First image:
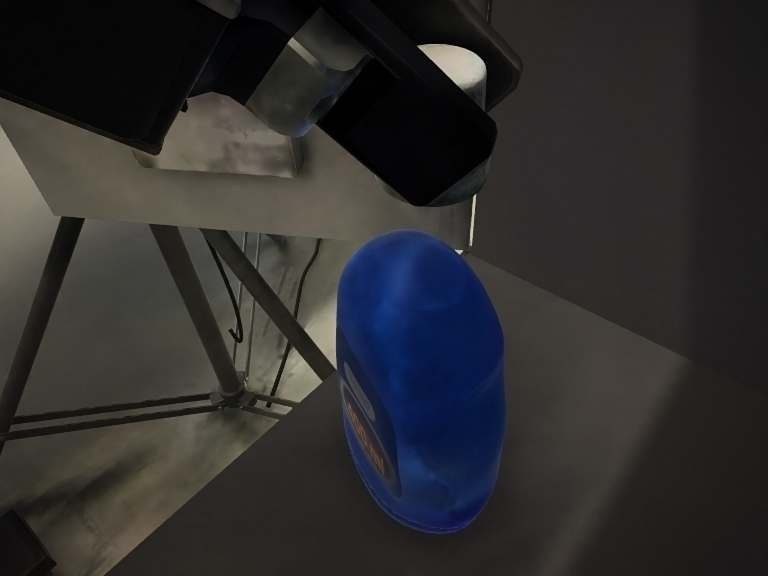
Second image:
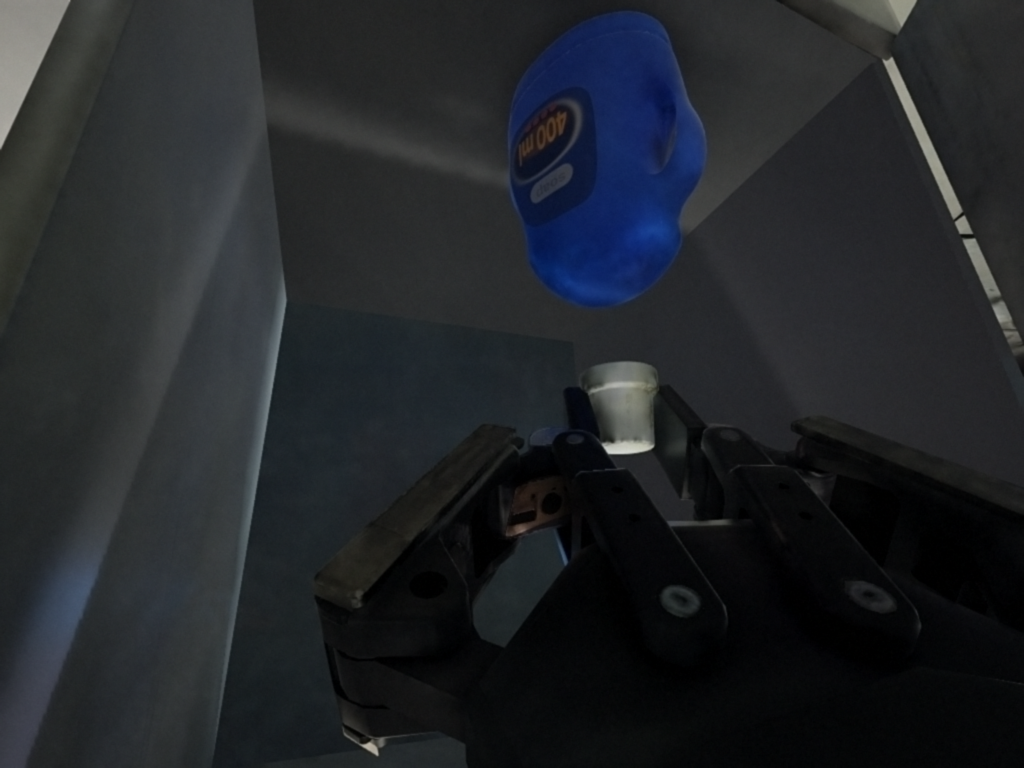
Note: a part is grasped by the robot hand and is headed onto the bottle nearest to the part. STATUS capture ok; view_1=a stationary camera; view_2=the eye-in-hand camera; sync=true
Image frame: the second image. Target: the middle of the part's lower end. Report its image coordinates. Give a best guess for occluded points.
(617, 375)

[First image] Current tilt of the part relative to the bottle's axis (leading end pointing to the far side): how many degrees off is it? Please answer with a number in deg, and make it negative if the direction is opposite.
2

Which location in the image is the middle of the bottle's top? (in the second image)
(614, 296)

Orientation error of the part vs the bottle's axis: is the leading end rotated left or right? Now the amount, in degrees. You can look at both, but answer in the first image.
Left, 1°

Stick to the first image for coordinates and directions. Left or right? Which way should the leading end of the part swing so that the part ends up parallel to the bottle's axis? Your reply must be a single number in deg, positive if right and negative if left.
1

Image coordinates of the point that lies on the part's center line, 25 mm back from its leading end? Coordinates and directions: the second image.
(623, 448)

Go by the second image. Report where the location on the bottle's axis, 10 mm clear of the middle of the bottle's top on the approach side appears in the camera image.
(617, 322)

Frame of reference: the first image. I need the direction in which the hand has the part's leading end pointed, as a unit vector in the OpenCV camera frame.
[0.02, 0.67, 0.74]

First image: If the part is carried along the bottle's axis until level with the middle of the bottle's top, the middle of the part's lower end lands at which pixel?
(429, 259)

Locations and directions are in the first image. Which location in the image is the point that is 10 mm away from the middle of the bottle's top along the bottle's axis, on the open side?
(411, 223)

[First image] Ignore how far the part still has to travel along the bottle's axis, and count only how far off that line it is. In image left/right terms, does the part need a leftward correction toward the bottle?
Yes

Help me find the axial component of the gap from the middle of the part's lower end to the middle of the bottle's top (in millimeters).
27.0 mm

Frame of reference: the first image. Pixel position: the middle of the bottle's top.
(411, 253)

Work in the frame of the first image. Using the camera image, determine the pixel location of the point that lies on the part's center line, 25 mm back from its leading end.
(436, 64)

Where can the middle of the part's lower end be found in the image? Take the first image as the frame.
(431, 171)

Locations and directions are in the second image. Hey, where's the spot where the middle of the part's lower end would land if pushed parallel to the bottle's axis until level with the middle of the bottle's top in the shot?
(608, 304)

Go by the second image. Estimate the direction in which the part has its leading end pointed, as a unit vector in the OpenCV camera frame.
[0.00, -0.94, 0.33]

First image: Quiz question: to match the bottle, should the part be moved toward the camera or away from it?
Away from it

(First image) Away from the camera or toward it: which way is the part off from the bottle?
toward
